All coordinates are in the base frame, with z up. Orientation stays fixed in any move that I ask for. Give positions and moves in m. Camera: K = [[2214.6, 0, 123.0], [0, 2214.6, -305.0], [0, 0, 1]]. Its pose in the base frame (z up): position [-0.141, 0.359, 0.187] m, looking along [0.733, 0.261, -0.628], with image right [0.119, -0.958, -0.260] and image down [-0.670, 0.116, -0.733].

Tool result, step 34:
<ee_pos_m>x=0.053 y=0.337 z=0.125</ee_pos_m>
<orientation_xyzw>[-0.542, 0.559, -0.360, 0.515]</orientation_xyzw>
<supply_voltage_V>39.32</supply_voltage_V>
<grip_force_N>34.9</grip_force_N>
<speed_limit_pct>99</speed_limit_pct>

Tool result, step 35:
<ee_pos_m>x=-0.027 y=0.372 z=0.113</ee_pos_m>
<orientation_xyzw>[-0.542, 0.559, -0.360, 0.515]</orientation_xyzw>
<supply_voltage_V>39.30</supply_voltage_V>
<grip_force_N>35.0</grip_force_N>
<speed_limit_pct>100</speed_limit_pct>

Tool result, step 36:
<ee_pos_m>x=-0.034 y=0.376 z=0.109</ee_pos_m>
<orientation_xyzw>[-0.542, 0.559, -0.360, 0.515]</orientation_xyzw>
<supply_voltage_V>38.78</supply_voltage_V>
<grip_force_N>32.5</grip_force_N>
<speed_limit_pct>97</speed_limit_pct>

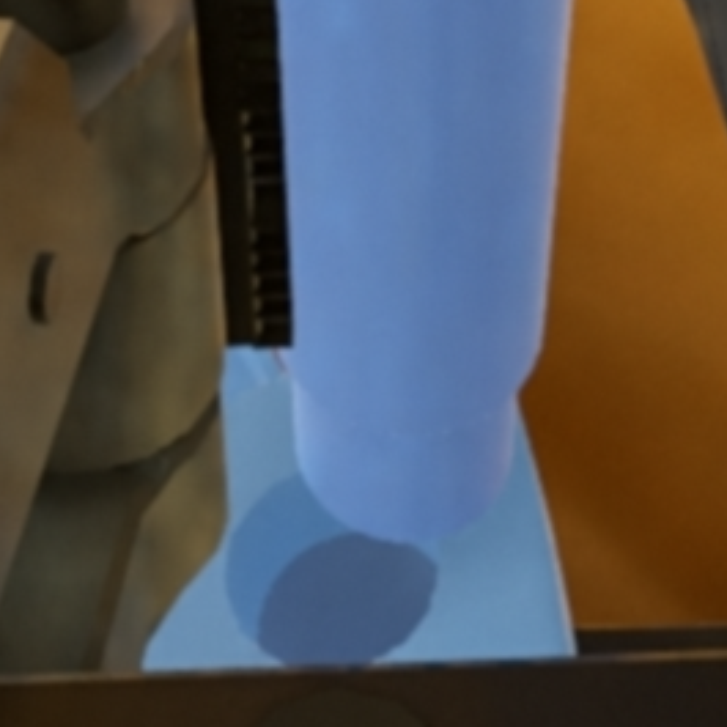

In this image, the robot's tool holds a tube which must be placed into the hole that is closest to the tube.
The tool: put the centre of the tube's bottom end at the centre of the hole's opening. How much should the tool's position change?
x=-0.004 y=0.008 z=-0.012
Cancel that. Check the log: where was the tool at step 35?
x=-0.027 y=0.372 z=0.113
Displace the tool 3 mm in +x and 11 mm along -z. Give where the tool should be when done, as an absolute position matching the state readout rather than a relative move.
x=-0.031 y=0.376 z=0.098
